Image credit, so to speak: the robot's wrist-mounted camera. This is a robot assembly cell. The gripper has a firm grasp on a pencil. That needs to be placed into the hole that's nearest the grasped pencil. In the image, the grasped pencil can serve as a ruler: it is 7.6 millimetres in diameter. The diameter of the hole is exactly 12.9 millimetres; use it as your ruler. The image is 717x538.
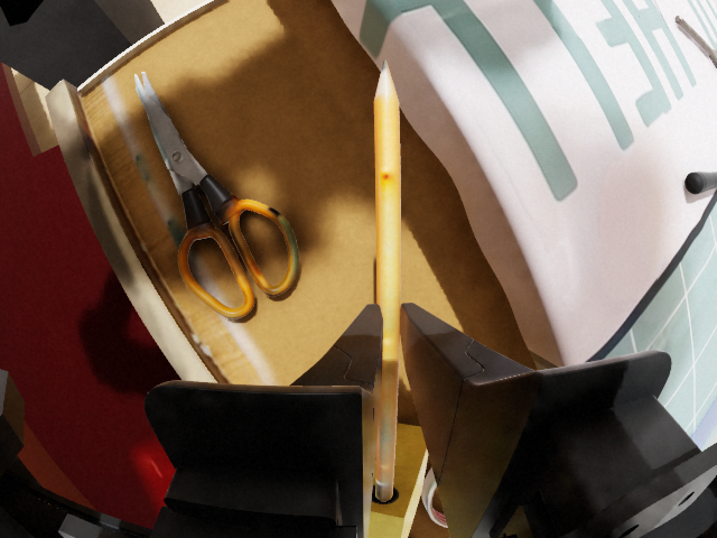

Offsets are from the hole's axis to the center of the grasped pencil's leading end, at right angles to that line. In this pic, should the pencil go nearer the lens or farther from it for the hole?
Farther
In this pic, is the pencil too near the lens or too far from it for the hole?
Too near
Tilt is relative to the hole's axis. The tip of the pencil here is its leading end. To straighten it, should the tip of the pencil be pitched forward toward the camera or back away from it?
The tip should be pitched forward toward the camera.
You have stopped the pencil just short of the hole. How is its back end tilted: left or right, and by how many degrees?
Left, 2.7°
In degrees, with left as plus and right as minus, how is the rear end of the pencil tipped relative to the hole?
+2.7°
